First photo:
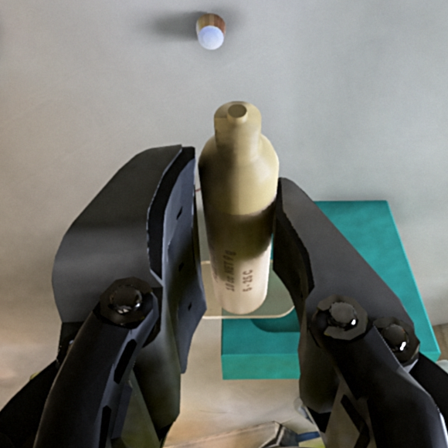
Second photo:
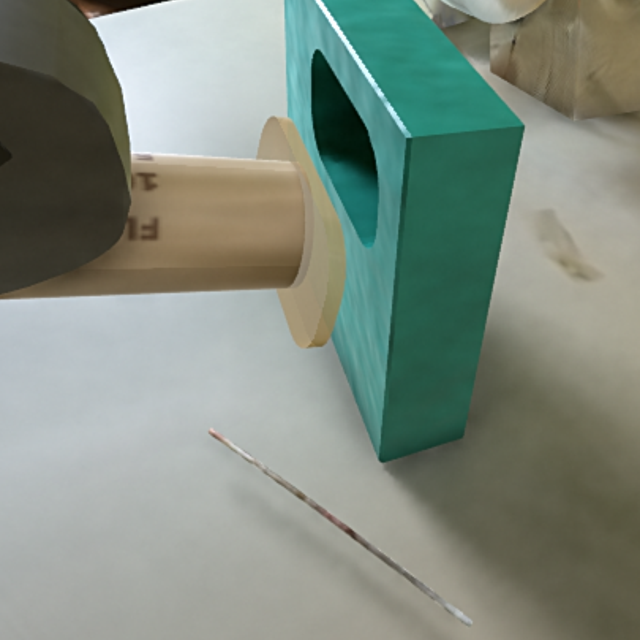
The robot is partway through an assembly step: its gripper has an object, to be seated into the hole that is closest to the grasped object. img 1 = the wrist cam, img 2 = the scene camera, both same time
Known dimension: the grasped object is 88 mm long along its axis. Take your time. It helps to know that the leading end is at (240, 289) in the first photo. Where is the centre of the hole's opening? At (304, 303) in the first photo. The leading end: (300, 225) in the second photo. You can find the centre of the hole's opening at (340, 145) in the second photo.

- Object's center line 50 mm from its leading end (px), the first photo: (238, 213)
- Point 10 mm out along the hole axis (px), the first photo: (306, 287)
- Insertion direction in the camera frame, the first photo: [0.02, 0.74, 0.68]
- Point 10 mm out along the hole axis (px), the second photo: (282, 151)
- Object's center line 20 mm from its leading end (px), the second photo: (146, 223)
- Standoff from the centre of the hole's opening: 12.7 mm
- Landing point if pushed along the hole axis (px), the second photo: (384, 212)
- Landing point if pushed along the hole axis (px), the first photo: (240, 310)
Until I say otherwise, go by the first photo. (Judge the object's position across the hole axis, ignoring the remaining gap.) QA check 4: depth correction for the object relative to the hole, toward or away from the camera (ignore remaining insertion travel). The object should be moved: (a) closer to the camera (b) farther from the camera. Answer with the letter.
b
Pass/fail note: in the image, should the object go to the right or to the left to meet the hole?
To the right
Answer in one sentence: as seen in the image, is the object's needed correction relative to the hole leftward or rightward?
Its needed correction is rightward.
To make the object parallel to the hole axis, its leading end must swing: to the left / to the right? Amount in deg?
Right, 1.4 degrees
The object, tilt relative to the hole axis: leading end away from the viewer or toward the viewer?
Away
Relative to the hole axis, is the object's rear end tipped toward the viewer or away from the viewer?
Toward
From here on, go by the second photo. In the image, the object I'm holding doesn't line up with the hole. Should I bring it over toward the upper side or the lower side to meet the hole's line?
upper
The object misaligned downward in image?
Yes
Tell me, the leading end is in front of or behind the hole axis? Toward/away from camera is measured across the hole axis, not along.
In front
